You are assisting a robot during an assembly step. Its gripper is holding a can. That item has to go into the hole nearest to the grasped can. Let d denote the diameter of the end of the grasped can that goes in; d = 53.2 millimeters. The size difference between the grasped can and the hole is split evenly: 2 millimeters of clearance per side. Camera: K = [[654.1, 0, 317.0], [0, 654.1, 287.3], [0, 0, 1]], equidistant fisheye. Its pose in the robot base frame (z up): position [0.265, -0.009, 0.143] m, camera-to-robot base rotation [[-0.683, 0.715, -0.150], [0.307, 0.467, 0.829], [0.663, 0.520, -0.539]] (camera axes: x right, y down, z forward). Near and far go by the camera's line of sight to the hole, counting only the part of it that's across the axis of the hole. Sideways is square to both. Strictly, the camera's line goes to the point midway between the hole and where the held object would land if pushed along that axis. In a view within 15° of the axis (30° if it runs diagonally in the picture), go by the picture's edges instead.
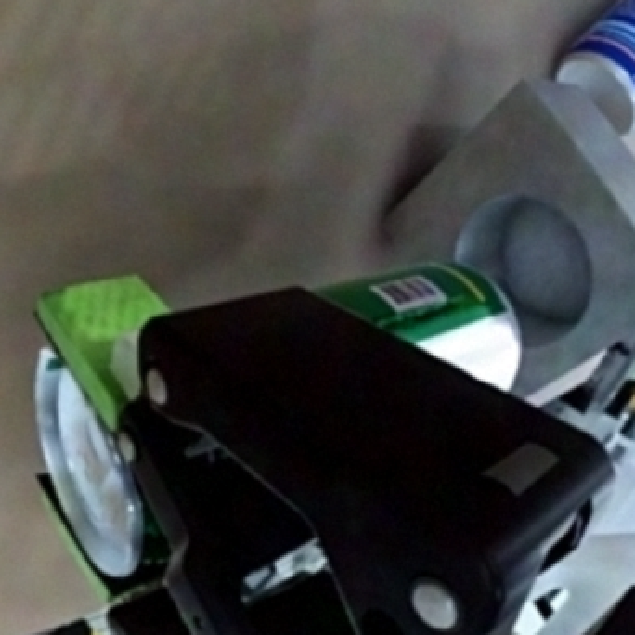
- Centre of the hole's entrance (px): (520, 272)
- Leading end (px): (461, 335)
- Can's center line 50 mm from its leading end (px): (354, 373)
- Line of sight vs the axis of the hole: 30 deg
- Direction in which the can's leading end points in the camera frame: [0.75, -0.16, 0.64]
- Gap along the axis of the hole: 3.18 cm
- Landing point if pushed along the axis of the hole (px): (507, 313)
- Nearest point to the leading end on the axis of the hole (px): (474, 290)

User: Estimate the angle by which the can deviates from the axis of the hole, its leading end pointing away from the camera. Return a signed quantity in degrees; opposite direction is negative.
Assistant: -2

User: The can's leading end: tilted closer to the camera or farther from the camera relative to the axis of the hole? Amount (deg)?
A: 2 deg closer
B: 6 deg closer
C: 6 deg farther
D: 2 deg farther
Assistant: A

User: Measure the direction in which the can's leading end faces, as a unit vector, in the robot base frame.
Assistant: [-0.73, 0.68, 0.07]

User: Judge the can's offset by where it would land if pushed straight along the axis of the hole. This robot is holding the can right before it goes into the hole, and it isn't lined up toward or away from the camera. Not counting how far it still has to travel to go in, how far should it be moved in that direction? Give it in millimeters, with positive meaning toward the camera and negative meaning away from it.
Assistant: +12.3 mm

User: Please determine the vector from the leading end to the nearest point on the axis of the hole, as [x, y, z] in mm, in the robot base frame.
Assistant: [-11.6, -12.5, -2.2]

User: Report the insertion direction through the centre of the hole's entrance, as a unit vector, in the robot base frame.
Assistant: [-0.73, 0.68, 0.00]

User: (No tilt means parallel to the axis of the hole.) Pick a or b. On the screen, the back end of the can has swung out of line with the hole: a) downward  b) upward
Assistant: b

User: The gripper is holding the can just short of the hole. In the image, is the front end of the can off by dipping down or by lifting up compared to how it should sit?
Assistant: down

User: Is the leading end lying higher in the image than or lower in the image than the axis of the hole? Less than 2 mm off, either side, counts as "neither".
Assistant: Lower
